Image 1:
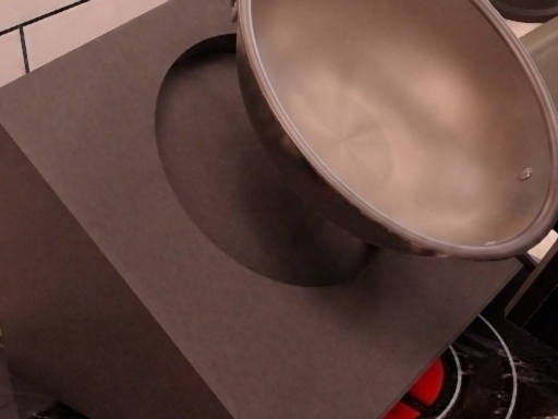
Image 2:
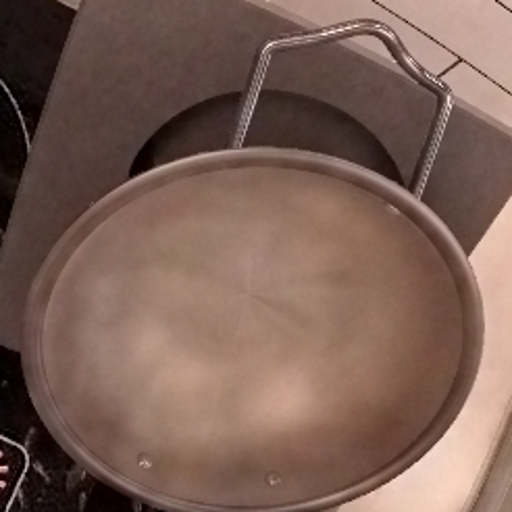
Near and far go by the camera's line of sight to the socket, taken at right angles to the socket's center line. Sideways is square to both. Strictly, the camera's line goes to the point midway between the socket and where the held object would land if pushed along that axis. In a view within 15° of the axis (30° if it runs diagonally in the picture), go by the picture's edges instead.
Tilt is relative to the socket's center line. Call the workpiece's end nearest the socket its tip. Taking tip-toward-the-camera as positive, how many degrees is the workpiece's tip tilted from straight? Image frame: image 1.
5 degrees

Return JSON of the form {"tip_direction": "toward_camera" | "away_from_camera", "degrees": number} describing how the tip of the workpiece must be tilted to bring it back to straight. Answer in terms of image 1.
{"tip_direction": "away_from_camera", "degrees": 5}

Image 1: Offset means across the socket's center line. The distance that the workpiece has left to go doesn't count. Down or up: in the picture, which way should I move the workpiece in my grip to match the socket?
up

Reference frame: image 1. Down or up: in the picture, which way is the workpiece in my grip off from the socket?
down
